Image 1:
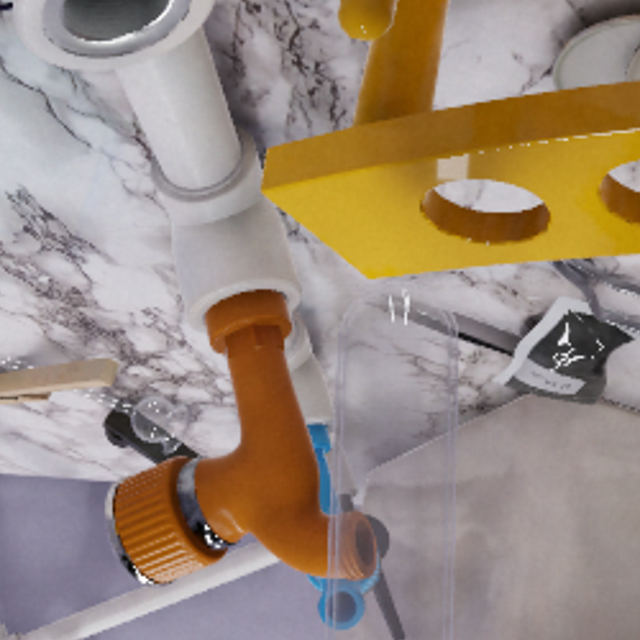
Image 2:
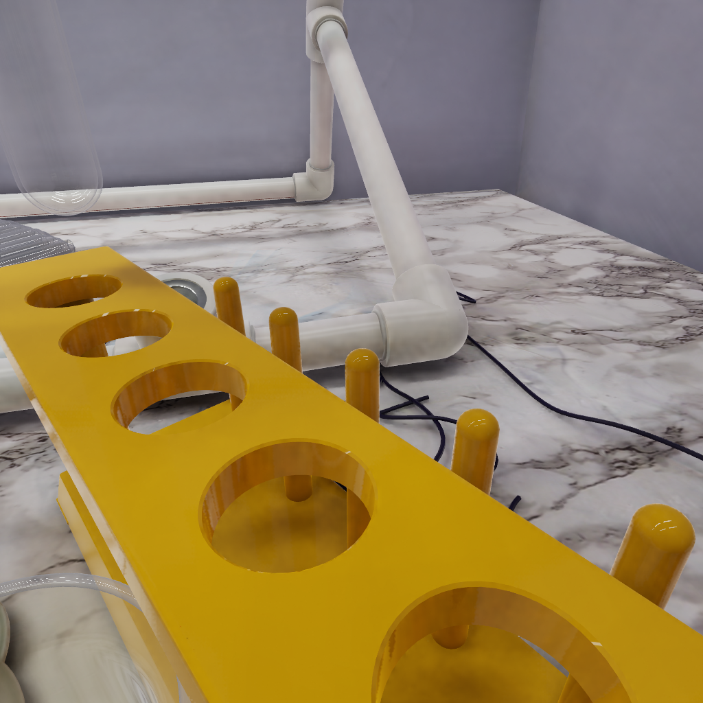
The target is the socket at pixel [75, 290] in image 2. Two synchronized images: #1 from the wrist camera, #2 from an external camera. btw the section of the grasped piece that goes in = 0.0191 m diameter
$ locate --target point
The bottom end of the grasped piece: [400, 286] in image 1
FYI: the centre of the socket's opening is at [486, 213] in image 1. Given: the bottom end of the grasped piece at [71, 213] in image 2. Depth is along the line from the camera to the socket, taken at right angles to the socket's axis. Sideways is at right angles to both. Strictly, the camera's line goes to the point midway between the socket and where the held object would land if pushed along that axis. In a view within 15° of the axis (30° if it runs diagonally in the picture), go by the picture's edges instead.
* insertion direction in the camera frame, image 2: [0.01, 0.87, 0.49]
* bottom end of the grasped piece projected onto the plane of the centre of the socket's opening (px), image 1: [413, 203]
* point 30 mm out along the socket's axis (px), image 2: [36, 167]
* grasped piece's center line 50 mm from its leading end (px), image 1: [390, 581]
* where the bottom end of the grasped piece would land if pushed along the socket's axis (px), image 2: [89, 273]
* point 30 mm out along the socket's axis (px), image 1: [466, 370]
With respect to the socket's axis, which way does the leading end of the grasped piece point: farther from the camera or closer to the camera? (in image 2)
farther
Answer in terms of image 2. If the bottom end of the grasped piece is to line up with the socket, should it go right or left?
left
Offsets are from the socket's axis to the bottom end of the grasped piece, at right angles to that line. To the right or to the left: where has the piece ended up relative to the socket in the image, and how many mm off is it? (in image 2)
To the right, 4.4 mm
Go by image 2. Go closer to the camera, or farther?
Closer.
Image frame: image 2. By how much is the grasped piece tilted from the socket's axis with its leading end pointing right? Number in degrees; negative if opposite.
+1
